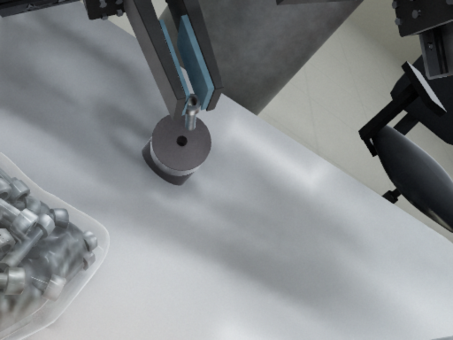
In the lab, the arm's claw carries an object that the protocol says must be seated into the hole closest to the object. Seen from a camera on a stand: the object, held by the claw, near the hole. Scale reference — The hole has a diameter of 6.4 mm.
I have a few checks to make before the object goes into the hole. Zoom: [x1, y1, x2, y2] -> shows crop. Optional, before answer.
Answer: [140, 60, 240, 160]
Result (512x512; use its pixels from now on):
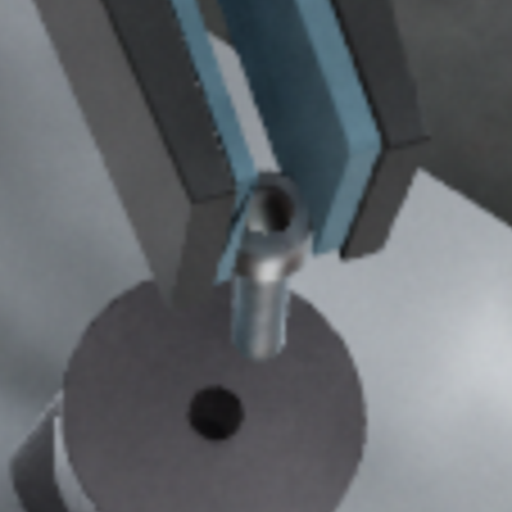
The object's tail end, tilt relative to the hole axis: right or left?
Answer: Left
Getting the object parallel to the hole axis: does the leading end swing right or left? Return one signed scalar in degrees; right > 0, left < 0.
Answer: -5
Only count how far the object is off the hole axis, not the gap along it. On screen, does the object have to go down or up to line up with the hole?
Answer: Down
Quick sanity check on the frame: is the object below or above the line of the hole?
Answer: Above
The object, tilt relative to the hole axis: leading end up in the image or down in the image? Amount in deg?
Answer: 14° down
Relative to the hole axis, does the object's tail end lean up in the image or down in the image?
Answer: Up
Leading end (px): (258, 339)
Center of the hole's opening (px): (215, 413)
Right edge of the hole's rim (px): (243, 414)
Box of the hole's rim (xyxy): [187, 386, 243, 440]
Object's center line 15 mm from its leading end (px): (262, 267)
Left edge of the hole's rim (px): (187, 412)
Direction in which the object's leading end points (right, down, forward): [-0.10, 0.40, 0.91]
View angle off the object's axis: 29°
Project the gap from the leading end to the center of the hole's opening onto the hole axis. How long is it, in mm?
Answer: Hard to tell from nearly end-on: about 4 to 33 mm. A look from the side would settle it.
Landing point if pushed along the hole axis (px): (236, 385)
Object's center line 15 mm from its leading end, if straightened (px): (276, 301)
